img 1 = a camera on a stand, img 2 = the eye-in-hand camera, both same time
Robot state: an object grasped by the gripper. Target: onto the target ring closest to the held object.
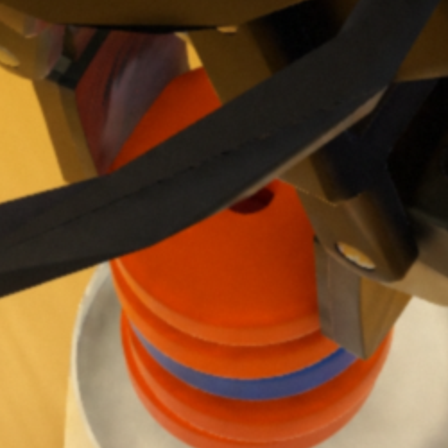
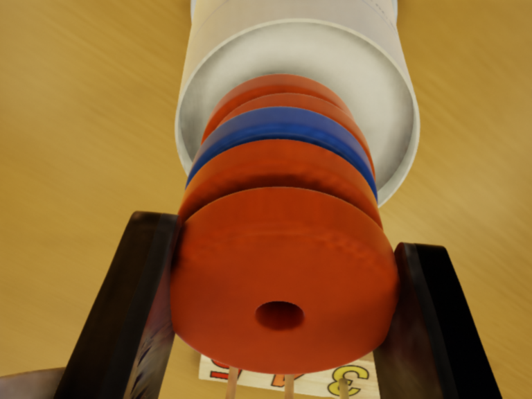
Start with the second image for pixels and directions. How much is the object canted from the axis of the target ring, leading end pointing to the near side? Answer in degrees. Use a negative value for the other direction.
+4
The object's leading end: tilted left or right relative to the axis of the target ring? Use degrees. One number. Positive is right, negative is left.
0
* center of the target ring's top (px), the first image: x=246, y=223
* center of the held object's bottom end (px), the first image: x=251, y=214
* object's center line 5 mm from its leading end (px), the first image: x=248, y=200
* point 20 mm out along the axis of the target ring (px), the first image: x=242, y=155
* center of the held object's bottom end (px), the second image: x=280, y=268
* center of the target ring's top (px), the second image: x=277, y=257
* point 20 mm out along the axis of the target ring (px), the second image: x=274, y=356
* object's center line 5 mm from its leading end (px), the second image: x=280, y=291
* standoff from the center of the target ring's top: 0.0028 m
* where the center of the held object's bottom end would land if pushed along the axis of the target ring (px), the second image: x=281, y=256
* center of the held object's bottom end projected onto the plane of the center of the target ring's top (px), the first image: x=251, y=224
